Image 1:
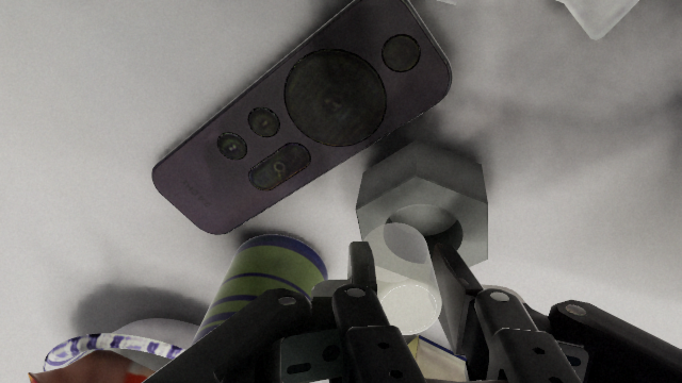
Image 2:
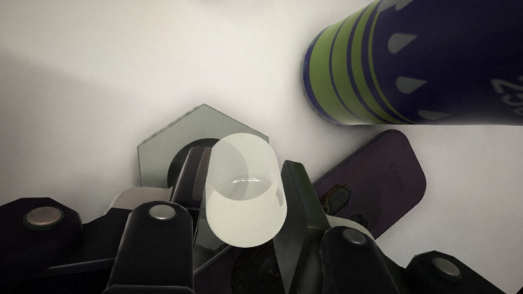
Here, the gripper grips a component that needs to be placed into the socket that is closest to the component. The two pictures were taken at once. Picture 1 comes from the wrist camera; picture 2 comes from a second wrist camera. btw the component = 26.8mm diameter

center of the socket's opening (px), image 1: [422, 235]
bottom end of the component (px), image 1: [393, 253]
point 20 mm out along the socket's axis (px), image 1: [421, 272]
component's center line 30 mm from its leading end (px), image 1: [405, 298]
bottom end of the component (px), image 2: [242, 167]
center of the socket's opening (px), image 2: [209, 178]
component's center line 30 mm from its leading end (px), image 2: [246, 204]
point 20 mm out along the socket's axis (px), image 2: [219, 188]
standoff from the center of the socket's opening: 6 mm
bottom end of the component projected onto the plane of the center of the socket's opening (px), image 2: [238, 165]
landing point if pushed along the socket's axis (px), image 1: [394, 243]
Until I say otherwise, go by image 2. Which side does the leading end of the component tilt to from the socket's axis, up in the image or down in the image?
up
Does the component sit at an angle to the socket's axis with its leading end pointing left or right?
right
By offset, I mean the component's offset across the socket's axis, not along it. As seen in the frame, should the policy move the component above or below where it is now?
Below
